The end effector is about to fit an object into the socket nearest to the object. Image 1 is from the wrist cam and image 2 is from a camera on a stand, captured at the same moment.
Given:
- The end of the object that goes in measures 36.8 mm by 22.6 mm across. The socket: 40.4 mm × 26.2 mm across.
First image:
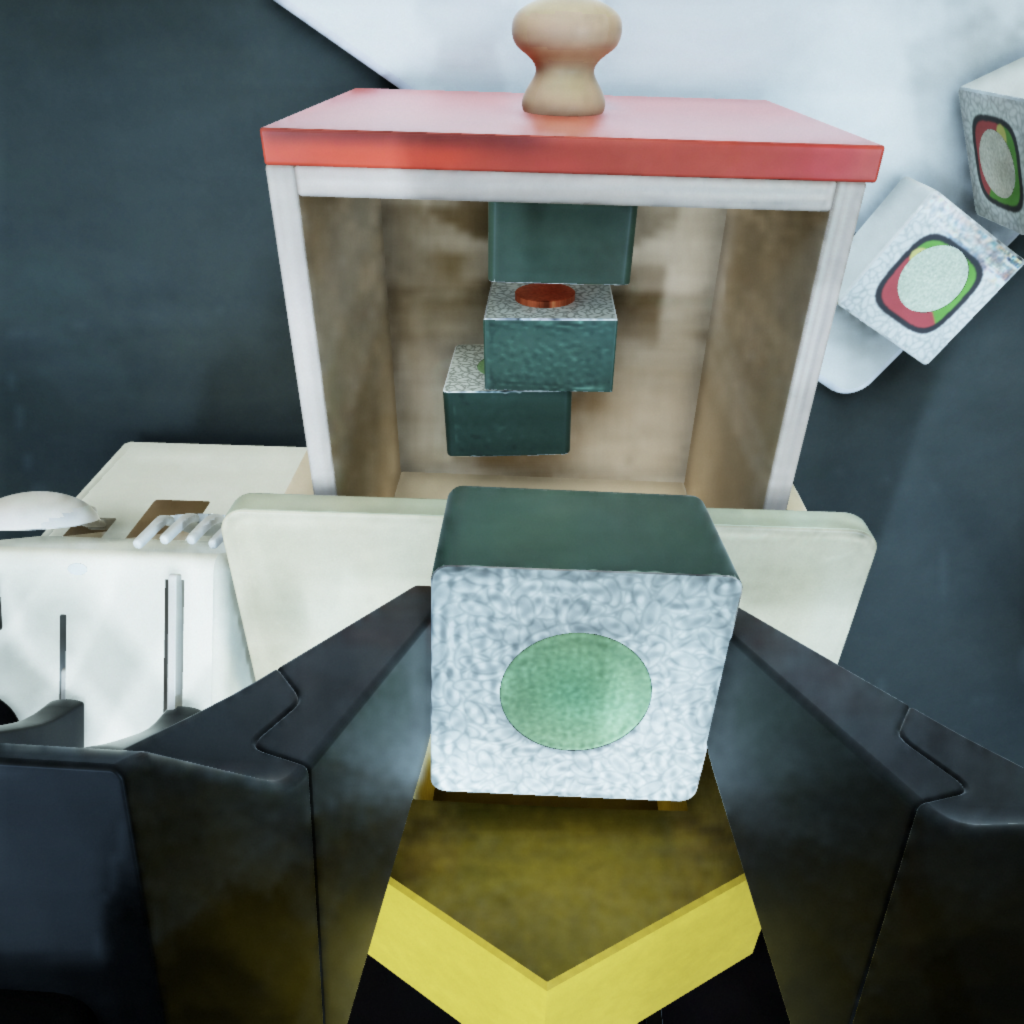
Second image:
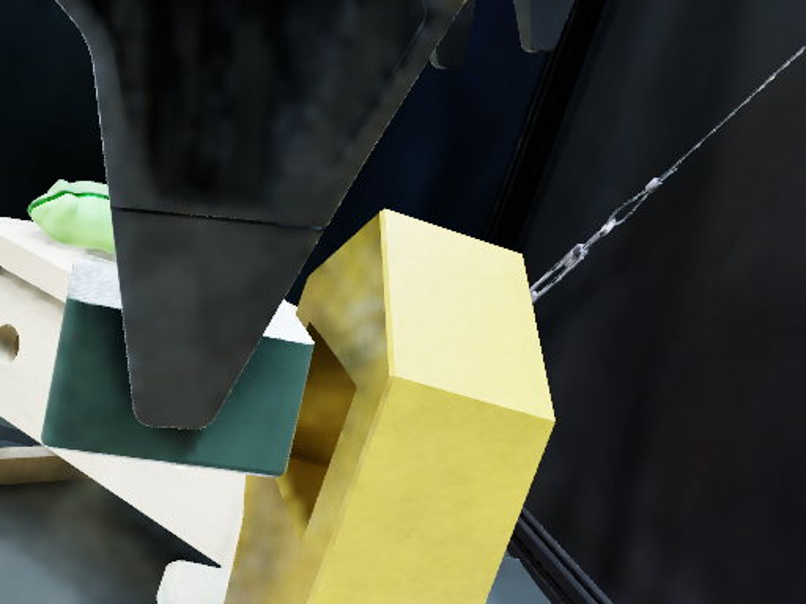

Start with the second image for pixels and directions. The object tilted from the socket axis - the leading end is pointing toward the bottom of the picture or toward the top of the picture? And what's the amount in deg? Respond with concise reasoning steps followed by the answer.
Leading end at (287, 382)
30 mm back along its center line: (103, 352)
If it were straight, that would be at (108, 333)
The difference has a component of 19.8 px toward the bottom of the picture
At about 6.33 px/mm, that's 19.8 / 6.33 = 3.1 mm
Its rear end leans asin(3.1 / 30) = 6° that way, so its leading end points toward the top of the picture
So: up, 6°
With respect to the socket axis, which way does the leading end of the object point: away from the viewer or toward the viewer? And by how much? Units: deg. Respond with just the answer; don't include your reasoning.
toward, 3°
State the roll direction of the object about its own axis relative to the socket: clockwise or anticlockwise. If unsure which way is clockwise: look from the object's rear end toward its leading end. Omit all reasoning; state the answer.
anticlockwise
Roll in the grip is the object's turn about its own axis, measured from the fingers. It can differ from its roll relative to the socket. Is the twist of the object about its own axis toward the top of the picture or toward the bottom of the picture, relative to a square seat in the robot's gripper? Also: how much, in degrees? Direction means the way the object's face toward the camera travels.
up, 1°
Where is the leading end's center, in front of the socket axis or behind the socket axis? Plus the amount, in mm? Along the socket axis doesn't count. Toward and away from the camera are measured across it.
0.0 mm
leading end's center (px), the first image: (560, 742)
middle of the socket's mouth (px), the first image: (549, 735)
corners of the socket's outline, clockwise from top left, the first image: (434, 671), (666, 680), (688, 813), (411, 800)
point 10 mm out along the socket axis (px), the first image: (551, 691)
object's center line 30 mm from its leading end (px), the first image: (575, 571)
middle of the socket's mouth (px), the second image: (305, 421)
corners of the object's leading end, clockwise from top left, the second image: (285, 297), (319, 345), (289, 481), (260, 412)
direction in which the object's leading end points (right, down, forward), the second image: [0.95, 0.18, 0.27]
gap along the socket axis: 4.9 mm
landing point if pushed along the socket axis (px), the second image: (314, 389)
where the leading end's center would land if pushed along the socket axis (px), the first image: (558, 763)
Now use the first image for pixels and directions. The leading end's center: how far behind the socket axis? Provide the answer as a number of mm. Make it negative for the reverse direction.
-5.3
